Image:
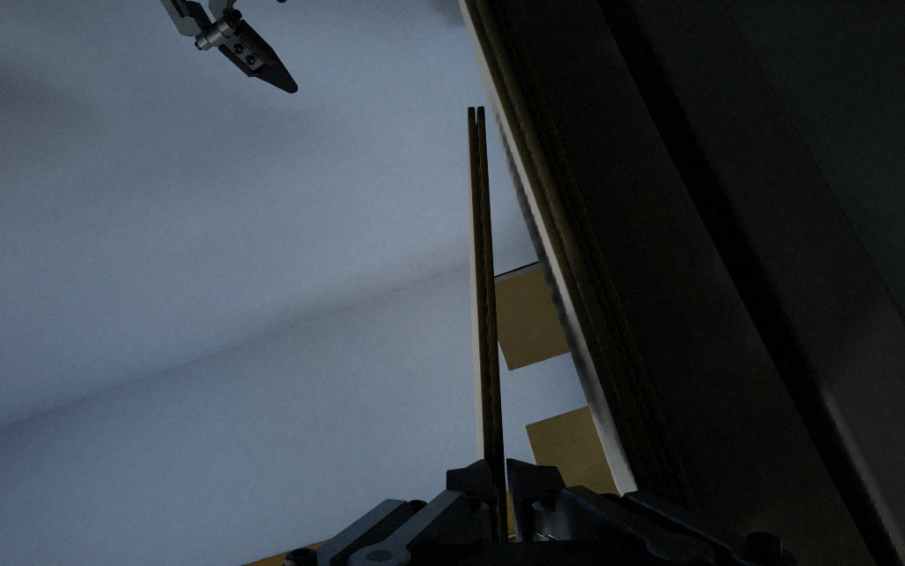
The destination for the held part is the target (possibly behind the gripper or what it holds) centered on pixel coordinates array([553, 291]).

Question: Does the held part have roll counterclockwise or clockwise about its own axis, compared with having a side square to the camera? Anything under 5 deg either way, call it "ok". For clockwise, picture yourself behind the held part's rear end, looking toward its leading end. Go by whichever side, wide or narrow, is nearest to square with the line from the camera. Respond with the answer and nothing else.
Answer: Counterclockwise
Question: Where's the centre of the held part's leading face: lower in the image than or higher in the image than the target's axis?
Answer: Lower
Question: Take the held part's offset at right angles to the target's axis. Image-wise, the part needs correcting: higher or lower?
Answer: Higher
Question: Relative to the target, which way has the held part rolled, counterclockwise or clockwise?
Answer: Counterclockwise
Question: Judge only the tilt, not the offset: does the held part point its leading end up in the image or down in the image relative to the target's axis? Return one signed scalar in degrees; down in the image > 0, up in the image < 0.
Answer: +16
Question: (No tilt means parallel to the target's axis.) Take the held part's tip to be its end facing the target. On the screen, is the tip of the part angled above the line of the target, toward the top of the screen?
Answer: No
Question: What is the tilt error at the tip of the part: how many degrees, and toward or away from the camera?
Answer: 8° away from the camera
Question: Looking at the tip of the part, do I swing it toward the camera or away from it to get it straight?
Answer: Toward
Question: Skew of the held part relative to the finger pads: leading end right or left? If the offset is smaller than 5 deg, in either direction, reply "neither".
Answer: Right
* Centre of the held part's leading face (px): [490, 379]
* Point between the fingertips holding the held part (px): [495, 466]
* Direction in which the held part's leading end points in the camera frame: [1.00, -0.04, -0.01]
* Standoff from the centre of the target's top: 43.0 mm
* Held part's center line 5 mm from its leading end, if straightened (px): [481, 382]
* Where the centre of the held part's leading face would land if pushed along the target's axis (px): [574, 352]
